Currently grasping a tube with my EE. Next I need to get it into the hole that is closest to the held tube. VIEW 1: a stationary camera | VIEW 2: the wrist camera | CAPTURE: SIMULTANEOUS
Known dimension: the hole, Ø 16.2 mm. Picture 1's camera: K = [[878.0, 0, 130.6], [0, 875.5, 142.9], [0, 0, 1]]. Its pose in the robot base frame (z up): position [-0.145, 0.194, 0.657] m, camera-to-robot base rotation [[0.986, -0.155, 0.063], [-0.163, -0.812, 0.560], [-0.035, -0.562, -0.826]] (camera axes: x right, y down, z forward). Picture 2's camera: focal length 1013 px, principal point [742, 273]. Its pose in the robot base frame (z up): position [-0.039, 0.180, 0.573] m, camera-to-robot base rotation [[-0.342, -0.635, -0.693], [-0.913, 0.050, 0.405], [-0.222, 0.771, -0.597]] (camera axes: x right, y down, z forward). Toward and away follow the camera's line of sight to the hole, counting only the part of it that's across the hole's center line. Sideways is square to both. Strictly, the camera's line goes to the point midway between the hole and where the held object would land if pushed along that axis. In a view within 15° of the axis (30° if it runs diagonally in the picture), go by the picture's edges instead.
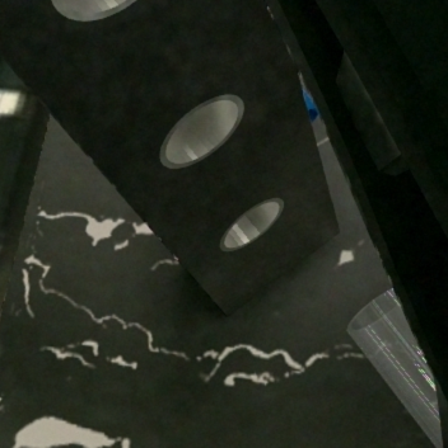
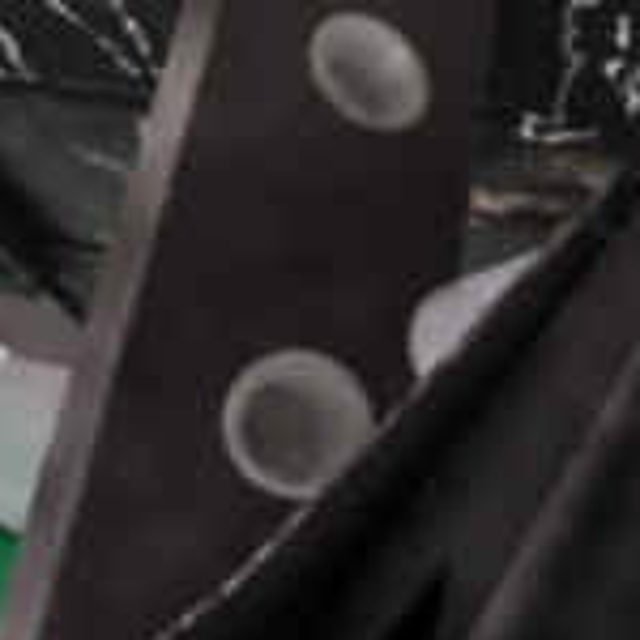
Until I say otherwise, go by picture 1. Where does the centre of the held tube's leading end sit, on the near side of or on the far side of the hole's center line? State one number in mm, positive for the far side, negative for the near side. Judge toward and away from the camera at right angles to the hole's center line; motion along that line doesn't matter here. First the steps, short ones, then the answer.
Picture 1: leading end at [378, 309], hole at [202, 132]
Picture 2: leading end at [467, 346], hole at [301, 422]
Let g be the gap along the axis, d the offset away from picture 1's camera, and s the offset to the right in picture 1
s ≈ 3.6 mm
In picture 1 it looks 39.3 mm out along the axis: 0.89 g + 0.46 d - 0.01 s = 39.3
In picture 2 it looks -0.1 mm across the axis (down is positive): -0.86 d - 0.51 s = -0.1
Solving: g = 45.2 mm, d = -2.0 mm
So: -2.0
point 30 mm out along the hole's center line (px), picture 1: [303, 253]
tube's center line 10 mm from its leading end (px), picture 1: [420, 361]
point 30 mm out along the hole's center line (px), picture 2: [421, 368]
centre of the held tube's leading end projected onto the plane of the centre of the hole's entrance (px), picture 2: [271, 434]
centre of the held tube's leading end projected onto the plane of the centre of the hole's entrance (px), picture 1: [214, 116]
